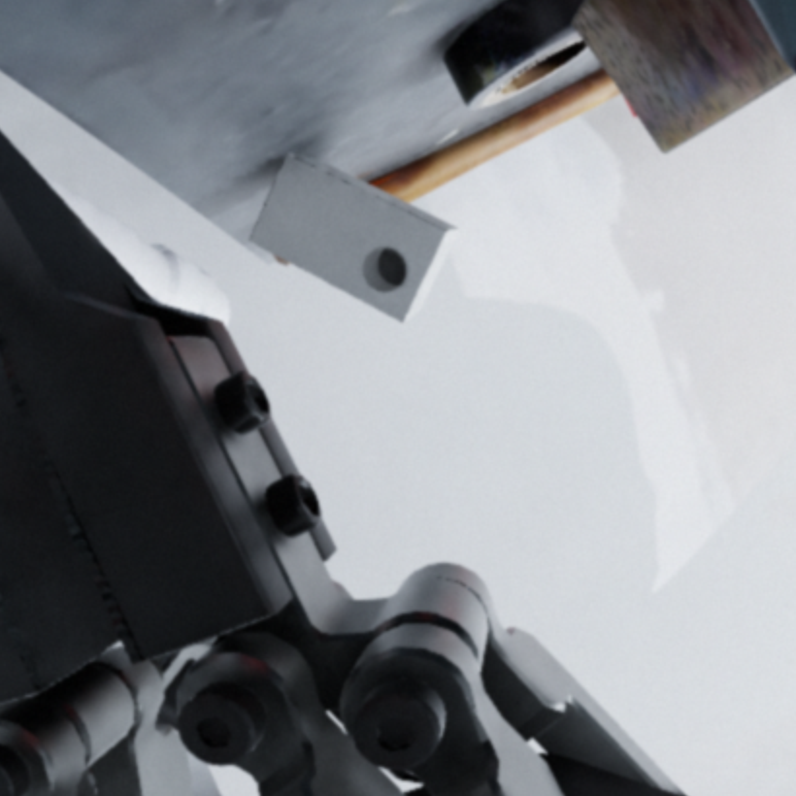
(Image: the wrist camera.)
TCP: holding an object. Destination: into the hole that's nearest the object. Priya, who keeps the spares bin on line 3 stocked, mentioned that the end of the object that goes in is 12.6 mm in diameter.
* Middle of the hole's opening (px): (384,269)
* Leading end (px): (208,318)
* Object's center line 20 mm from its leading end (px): (141,281)
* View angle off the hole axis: 12 deg
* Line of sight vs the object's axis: 34 deg
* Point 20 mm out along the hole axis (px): (371,274)
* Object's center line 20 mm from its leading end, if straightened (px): (152,334)
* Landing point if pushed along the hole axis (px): (384,264)
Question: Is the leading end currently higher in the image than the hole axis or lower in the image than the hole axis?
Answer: Higher
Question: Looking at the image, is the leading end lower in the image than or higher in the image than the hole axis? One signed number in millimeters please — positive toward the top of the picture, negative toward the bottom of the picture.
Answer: 1.9
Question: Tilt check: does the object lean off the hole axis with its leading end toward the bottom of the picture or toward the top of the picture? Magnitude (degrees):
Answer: Down, 22 deg
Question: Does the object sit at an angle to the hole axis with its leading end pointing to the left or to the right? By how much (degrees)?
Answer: Right, 8 deg
